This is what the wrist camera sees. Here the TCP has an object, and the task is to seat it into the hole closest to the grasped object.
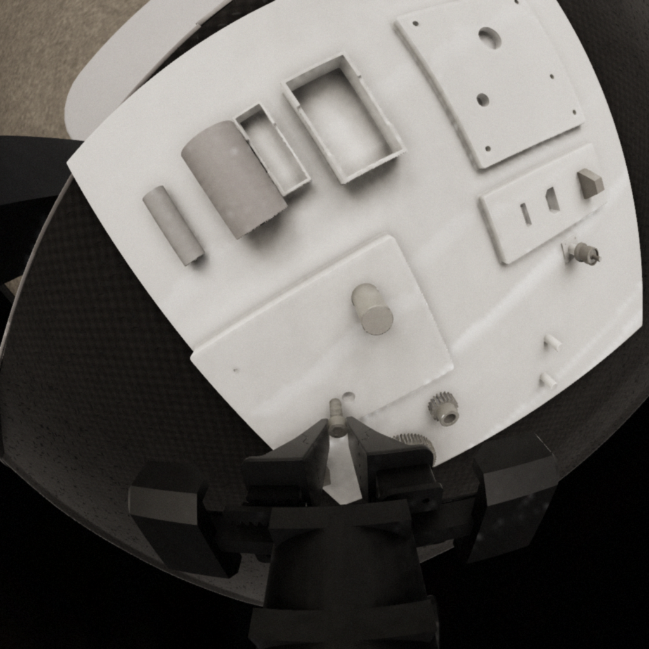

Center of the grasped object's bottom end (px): [335, 402]
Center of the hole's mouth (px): [348, 397]
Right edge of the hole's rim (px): [355, 396]
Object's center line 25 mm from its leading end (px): [337, 427]
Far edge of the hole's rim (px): [349, 402]
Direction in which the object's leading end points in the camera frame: [-0.04, -0.42, 0.91]
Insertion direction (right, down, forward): [-0.05, -0.41, 0.91]
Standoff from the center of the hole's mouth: 1 mm
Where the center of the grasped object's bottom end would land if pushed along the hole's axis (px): [335, 401]

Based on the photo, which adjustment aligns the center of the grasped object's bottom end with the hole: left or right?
Right

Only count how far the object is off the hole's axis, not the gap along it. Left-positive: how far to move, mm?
-10 mm
